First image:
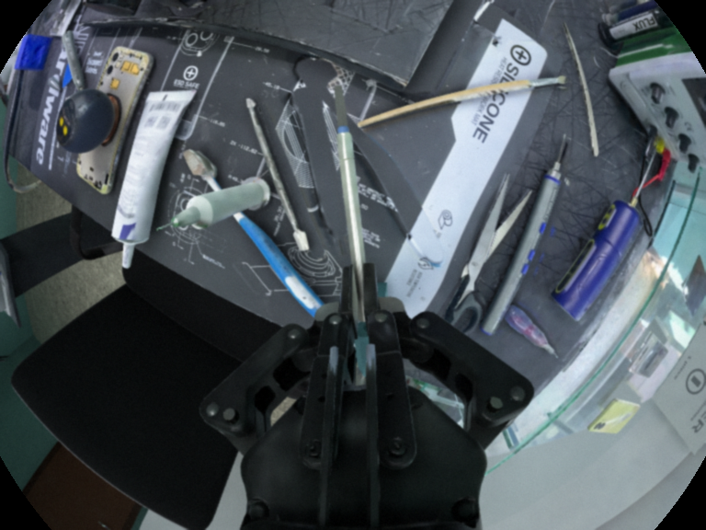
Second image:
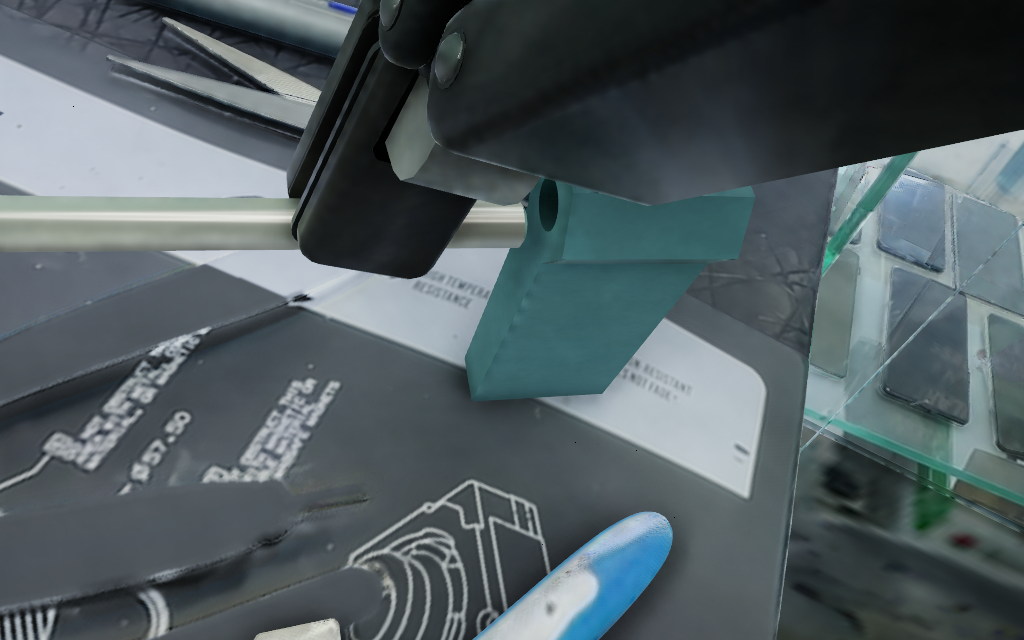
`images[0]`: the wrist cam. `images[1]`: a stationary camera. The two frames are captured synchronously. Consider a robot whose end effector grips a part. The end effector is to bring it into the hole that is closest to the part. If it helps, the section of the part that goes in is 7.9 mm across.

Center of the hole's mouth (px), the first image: [370, 327]
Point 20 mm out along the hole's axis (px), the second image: [433, 201]
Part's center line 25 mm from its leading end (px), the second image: [372, 224]
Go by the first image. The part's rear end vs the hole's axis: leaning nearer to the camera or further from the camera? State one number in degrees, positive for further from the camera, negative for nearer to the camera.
1
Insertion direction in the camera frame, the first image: [0.11, 0.93, 0.35]
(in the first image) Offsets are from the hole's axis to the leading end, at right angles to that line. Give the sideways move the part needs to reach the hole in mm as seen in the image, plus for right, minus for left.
+3.1 mm
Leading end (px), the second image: [521, 224]
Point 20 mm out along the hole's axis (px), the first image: [367, 299]
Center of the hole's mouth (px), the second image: [548, 203]
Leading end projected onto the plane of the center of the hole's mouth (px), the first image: [365, 326]
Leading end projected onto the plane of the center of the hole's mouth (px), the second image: [550, 224]
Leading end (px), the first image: [364, 319]
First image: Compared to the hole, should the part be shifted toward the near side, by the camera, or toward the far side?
Toward the near side, 1.9 mm.
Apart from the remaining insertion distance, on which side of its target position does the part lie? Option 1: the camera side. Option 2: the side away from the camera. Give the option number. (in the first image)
2
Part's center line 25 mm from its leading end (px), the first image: [360, 282]
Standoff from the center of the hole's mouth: 5.1 mm
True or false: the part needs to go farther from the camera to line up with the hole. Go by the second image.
True
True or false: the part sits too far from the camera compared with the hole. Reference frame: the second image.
False
